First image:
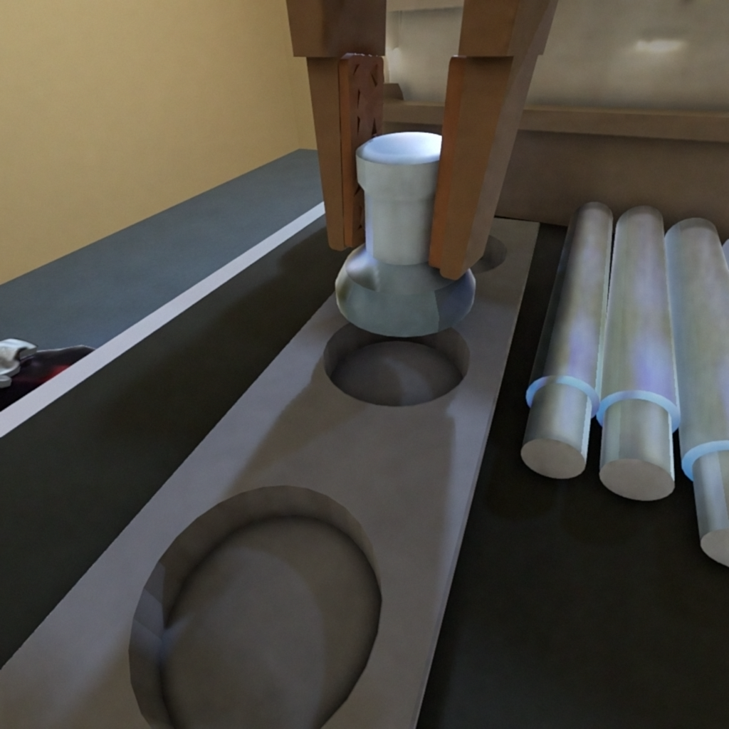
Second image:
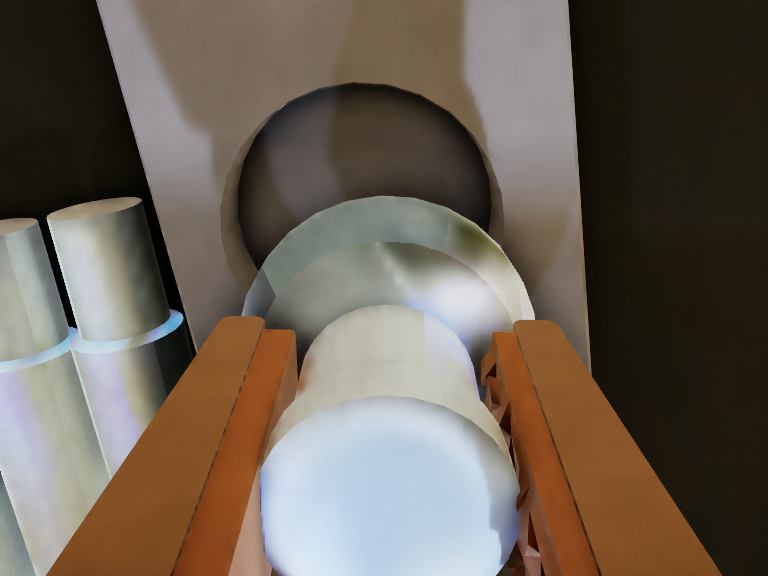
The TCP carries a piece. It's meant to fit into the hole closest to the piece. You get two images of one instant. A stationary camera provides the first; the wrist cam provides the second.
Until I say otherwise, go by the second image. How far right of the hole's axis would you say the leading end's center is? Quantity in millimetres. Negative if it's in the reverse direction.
3.5
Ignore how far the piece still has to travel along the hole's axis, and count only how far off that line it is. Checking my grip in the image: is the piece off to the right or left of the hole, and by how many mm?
Right, 3.5 mm
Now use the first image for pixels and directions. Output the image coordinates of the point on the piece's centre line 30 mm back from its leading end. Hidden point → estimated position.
(405, 165)
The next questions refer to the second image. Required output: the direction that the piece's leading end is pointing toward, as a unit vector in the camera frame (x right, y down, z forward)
[0.01, -0.32, 0.95]
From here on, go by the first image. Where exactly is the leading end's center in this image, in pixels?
(404, 294)
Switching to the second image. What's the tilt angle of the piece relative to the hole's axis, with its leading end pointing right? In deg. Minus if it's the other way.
1
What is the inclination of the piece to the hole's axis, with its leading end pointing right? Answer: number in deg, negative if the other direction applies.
1
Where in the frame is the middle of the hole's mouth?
(362, 230)
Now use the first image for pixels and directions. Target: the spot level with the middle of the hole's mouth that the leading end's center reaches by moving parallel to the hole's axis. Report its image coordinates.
(403, 327)
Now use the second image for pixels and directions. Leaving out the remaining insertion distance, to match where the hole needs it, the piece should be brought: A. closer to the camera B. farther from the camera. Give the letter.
A
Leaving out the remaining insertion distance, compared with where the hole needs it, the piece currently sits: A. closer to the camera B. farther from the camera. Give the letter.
B
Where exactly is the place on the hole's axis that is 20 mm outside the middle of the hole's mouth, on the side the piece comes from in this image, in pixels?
(356, 283)
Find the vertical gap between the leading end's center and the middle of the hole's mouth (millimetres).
10.0 mm
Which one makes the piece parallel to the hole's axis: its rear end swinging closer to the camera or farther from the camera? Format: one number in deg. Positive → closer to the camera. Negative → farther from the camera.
-1
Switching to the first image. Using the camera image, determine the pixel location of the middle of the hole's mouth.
(395, 352)
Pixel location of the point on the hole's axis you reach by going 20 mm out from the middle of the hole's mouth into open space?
(395, 280)
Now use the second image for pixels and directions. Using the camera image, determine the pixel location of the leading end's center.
(387, 336)
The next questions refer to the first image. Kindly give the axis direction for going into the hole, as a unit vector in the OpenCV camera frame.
[0.05, 0.75, 0.66]
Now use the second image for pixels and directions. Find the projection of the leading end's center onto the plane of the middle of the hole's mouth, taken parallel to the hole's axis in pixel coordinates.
(387, 305)
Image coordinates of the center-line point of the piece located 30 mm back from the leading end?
(387, 490)
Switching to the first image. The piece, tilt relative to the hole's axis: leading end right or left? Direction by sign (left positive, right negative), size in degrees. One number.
0
